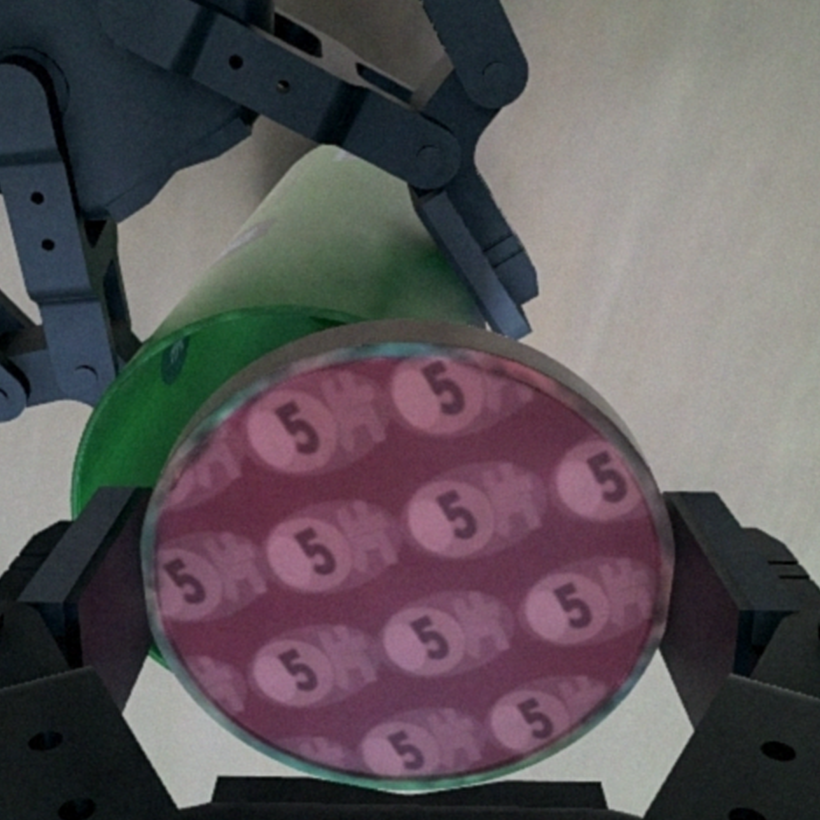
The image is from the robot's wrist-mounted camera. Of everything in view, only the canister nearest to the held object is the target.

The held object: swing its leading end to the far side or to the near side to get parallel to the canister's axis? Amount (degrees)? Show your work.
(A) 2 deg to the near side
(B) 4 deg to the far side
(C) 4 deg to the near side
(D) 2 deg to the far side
If it were straight, the held object would be seen about 29° from end-on
It's seen about 33° from end-on
Its rear end leans 33 - 29 = 4° to the far side, so its leading end points to the near side
Answer: B
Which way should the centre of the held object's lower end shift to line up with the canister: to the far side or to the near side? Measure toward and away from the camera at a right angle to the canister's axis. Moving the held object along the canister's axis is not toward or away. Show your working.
Leading end at (405, 557), canister at (292, 525)
Gap along the axis ≈ 9.2 mm
Pushed straight on, it lands at (406, 526)
Its miss has a component of 12.5 px to the near side
Scale that way ≈ 6.07 px/mm
Offset = 12.5 / 6.07 = 2.1 mm
Answer: far side
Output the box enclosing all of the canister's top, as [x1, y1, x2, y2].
[67, 308, 519, 712]
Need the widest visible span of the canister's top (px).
454
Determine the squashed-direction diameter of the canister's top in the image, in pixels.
401
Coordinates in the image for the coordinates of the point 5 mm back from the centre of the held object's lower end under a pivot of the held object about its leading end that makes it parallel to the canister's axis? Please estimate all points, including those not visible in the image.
(405, 575)
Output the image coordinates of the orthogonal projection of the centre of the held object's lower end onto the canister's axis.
(285, 555)
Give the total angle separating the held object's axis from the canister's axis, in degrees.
4
